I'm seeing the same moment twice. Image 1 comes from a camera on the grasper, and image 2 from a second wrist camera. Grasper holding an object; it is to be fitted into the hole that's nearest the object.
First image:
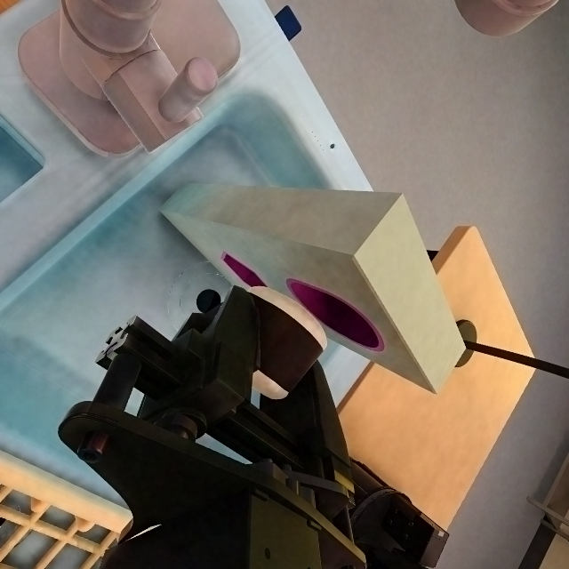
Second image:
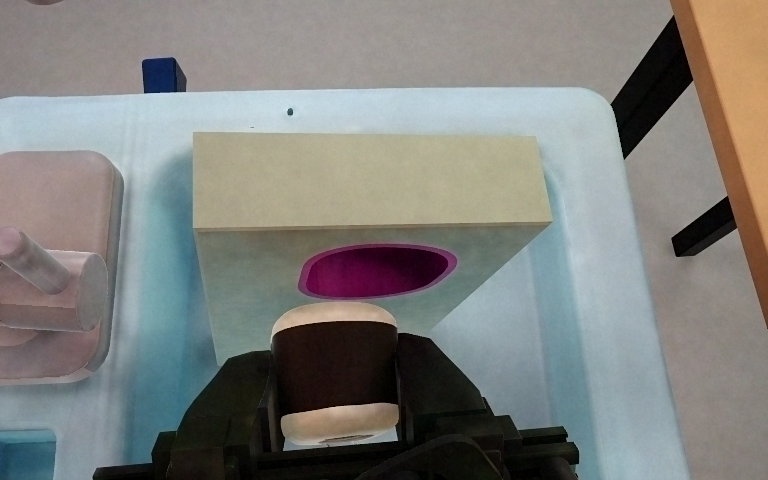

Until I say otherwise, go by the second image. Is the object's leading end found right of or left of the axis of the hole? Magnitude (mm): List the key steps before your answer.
Leading end at [329, 313], hole at [374, 274]
Gap along the axis ≈ 8.3 mm
Pushed straight in, it lands at [326, 284]
Its miss has a component of 48.1 px left
Scale that way ≈ 3.62 px/mm
Offset = 48.1 / 3.62 = 13.3 mm
Final answer: 13.3 mm left
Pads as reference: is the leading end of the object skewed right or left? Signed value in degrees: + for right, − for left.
-1
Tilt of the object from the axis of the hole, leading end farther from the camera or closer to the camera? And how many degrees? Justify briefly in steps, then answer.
If it were straight, the object would be seen about 76° from end-on
It's seen about 76° from end-on
Its rear end leans 76 - 76 = 0°
Final answer: 0°
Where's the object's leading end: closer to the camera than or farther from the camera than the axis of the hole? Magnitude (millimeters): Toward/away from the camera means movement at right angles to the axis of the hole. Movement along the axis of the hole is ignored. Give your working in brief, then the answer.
The second image: leading end at [329, 313], hole at [374, 274]
The first image: leading end at [294, 308], hole at [333, 315]
Let g be the gap along the axis, d the offset away from the second image's camera, and s the offset to the right in the second image
s ≈ -13.3 mm
In the second image it looks 9.5 mm out along the axis: 0.96 g + 0.3 d + 0.01 s = 9.5
In the first image it looks -14.1 mm across the axis (right is positive): -0.61 d + 0.79 s = -14.1
Solving: g = 8.2 mm, d = 5.9 mm
Final answer: 5.9 mm farther
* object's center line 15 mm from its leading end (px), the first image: [271, 337]
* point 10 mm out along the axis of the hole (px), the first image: [319, 334]
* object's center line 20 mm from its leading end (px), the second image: [335, 386]
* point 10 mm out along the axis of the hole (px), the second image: [377, 309]
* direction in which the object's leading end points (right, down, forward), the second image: [-0.11, -0.93, 0.34]
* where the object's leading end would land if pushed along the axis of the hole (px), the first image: [307, 292]
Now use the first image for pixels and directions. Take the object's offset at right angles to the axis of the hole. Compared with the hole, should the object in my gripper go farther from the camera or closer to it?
It should go farther from the camera.
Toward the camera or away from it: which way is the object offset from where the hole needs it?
Toward
